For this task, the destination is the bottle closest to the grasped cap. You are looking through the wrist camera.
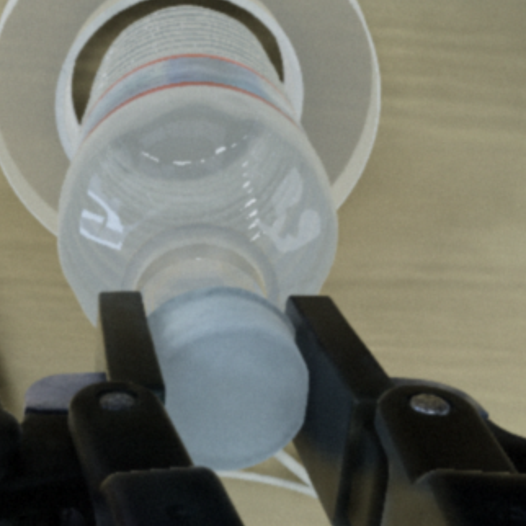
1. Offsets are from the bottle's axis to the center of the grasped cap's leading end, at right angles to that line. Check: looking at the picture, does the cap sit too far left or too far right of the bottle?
Too far right
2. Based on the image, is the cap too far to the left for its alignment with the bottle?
No
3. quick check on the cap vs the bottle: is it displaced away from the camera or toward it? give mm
toward the camera, 1.9 mm
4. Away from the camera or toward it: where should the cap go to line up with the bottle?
Away from it
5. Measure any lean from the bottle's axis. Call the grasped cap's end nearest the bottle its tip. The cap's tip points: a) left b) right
a
